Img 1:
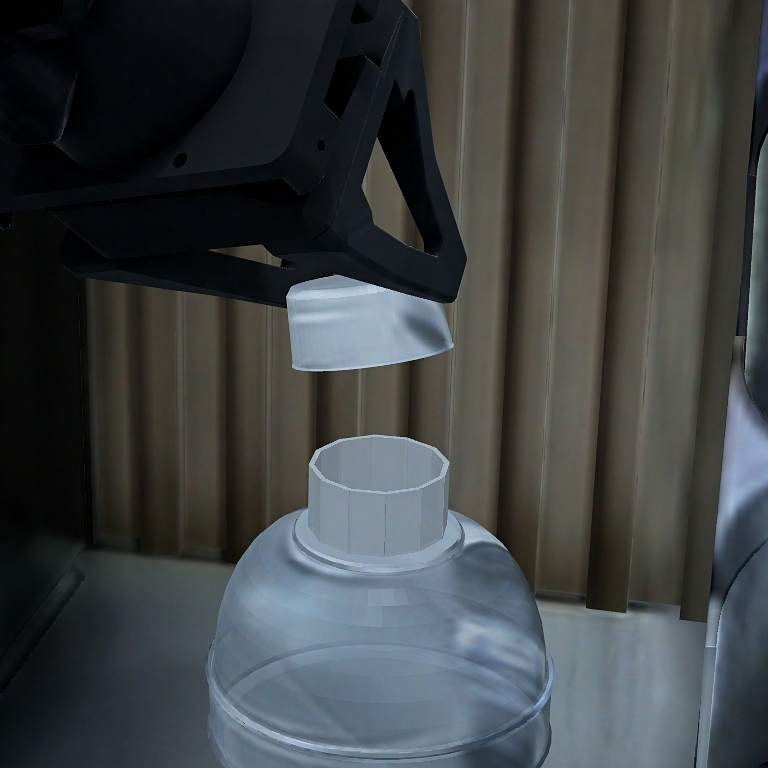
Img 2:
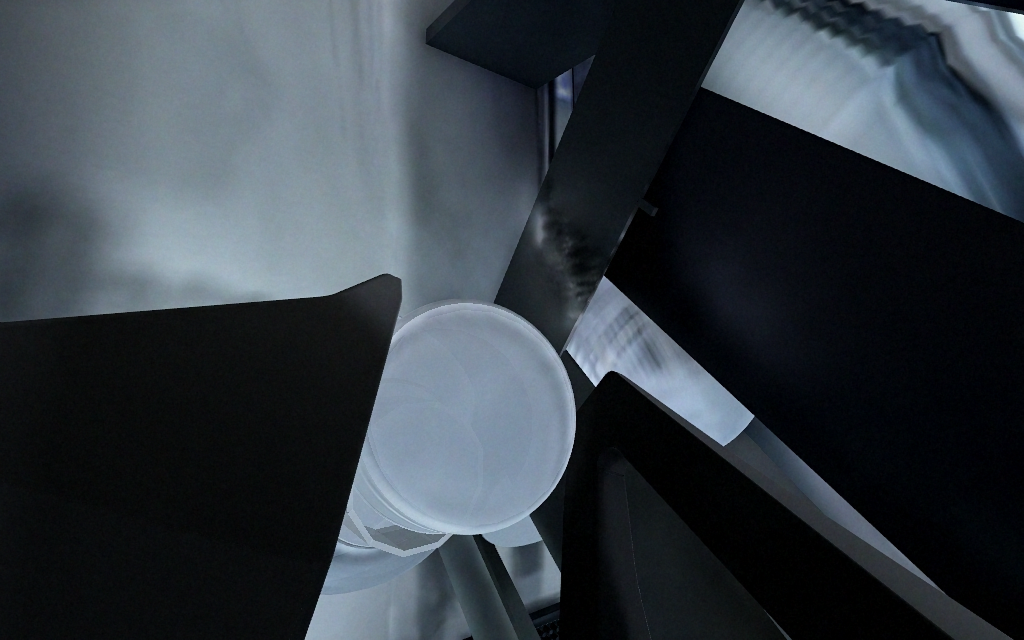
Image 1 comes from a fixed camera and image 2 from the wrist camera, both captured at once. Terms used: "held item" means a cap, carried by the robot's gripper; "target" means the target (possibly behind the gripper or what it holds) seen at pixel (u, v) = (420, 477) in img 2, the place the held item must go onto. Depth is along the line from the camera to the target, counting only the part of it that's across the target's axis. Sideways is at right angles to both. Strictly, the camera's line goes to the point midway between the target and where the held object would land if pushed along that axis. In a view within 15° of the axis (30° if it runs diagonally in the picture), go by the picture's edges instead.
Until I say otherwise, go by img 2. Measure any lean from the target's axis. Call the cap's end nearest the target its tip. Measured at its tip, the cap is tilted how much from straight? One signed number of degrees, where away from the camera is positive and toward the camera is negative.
+15°
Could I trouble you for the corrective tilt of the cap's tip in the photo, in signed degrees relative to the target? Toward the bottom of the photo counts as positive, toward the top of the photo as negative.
-6°
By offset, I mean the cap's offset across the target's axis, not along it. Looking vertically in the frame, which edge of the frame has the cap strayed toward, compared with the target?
The top edge
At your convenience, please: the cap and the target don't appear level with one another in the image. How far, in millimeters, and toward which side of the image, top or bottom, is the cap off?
Toward the top, 13.1 mm
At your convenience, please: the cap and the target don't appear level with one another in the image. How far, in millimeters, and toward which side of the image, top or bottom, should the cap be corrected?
Toward the bottom, 13.1 mm
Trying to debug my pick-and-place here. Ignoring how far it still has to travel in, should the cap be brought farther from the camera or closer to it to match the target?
Farther
